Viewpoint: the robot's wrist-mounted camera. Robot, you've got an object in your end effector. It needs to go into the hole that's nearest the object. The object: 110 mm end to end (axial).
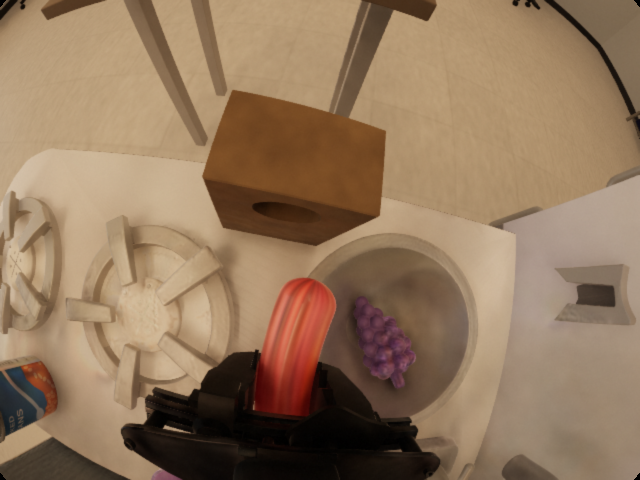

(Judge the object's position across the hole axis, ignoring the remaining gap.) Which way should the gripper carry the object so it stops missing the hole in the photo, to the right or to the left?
It should carry it to the left.
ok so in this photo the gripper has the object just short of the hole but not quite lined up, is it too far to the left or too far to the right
too far to the right
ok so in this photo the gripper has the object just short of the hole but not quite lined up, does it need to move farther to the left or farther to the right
farther to the left
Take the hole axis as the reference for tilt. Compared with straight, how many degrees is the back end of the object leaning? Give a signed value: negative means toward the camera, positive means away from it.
+5°
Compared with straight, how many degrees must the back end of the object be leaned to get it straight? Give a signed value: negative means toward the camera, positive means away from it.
-5°
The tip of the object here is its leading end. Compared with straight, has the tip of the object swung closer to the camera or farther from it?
closer
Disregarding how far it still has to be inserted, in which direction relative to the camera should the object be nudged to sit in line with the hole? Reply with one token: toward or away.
toward
